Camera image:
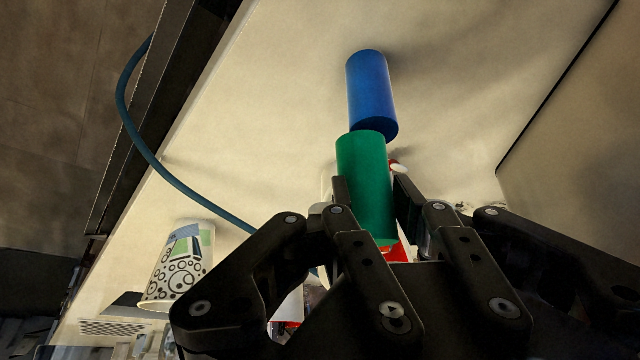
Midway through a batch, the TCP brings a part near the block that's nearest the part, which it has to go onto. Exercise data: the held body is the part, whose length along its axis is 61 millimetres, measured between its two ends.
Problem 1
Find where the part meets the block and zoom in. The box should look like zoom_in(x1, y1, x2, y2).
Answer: zoom_in(290, 100, 470, 280)
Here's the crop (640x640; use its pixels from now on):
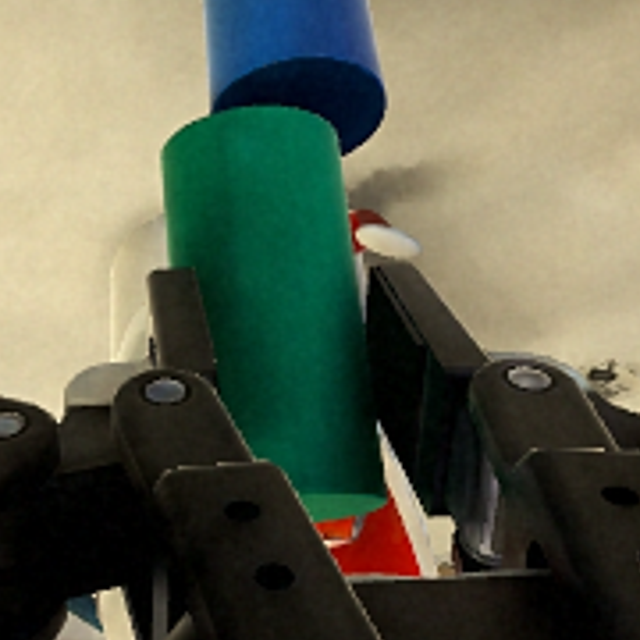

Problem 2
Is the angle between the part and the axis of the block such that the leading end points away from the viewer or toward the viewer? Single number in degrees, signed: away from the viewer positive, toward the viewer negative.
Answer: -11
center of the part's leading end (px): (248, 148)
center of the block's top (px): (298, 118)
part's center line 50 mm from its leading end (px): (279, 441)
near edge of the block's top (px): (293, 57)
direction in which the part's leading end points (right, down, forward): [-0.05, -0.93, 0.35]
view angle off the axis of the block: 50°
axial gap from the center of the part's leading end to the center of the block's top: 5.5 mm
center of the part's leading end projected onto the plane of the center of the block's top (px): (245, 123)
